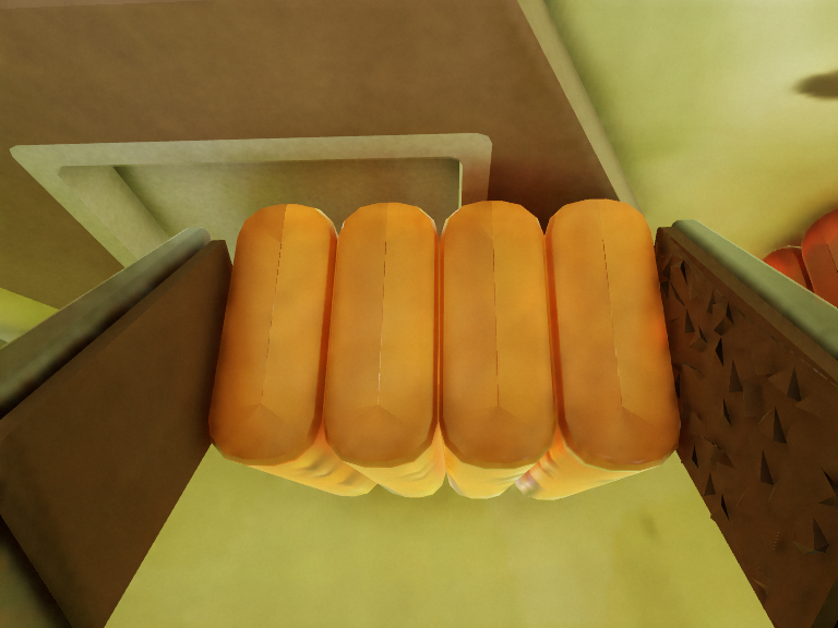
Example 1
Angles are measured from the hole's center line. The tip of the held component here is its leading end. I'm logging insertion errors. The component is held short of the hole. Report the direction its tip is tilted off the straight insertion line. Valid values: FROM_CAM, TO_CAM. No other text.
TO_CAM

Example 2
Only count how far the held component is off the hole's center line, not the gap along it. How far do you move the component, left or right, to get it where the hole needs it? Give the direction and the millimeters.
30.1 mm left

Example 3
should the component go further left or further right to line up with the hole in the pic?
further left

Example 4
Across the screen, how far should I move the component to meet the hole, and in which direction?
30.1 mm to the left

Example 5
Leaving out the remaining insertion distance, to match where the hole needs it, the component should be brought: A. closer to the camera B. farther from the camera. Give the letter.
B

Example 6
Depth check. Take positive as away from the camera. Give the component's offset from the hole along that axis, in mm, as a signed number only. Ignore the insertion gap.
-8.7
